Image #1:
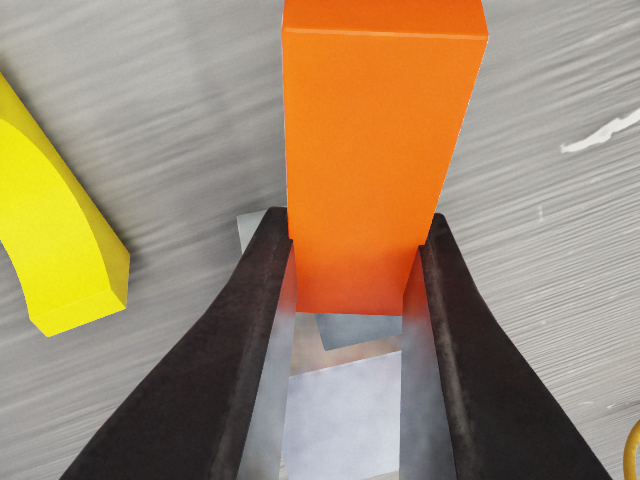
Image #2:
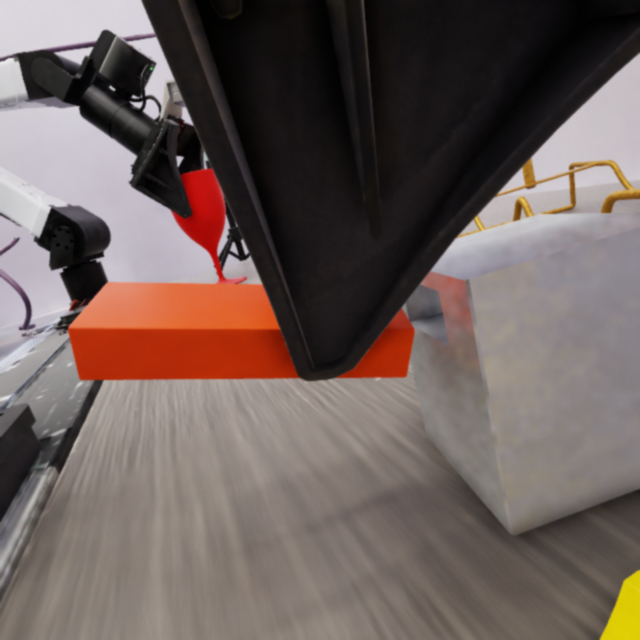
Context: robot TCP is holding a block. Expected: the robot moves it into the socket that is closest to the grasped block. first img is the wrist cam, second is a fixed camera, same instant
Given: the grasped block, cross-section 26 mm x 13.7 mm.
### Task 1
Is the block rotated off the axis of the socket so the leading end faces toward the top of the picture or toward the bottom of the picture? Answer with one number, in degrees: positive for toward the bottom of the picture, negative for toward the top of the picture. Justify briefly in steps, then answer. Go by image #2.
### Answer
Leading end at [397, 328]
50 mm back along its center line: [204, 327]
If it were straight, that would be at [212, 386]
The difference has a component of 58.1 px toward the top of the picture
At about 3.96 px/mm, that's 58.1 / 3.96 = 14.7 mm
Its tail end leans asin(14.7 / 50) = 17° that way, so its leading end points toward the bottom of the picture
=> 17
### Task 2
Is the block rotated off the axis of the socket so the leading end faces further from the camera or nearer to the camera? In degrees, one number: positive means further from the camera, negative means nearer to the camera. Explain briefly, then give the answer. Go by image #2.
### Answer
If it were straight, the block would be seen about 75° from end-on
It's seen about 73° from end-on
Its tail end leans 75 - 73 = 2° nearer to the camera, so its leading end points further from the camera
=> 2
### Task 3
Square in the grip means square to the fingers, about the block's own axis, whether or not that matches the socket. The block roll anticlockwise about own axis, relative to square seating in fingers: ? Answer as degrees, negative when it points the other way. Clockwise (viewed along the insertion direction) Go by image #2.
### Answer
3
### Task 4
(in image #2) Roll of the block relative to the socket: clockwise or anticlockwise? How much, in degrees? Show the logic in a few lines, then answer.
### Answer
Across its leading end, its midline runs from [394, 350] to [401, 305]
Matched to the socket, that would run from [395, 353] to [399, 303]
So it's rolled about 14° clockwise
=> 14 degrees clockwise
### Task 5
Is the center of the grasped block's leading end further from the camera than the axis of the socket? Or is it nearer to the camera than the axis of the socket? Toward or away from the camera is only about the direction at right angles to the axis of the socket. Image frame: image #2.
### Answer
nearer
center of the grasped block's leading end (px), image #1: [346, 289]
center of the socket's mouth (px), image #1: [371, 316]
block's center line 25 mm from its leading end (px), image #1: [354, 228]
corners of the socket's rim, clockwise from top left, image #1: [312, 307], [414, 284], [434, 326], [324, 351]
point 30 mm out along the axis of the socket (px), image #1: [365, 221]
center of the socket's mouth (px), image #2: [422, 309]
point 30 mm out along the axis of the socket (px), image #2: [319, 340]
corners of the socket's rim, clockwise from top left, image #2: [399, 277], [438, 291], [449, 347], [409, 322]
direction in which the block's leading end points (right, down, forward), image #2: [0.99, 0.01, 0.11]
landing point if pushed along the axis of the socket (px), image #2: [431, 318]
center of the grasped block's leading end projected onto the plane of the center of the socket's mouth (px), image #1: [349, 316]
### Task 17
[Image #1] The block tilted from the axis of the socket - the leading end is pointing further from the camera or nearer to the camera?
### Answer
further
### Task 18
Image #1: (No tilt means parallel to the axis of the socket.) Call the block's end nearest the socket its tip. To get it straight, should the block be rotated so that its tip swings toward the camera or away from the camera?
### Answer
Toward the camera
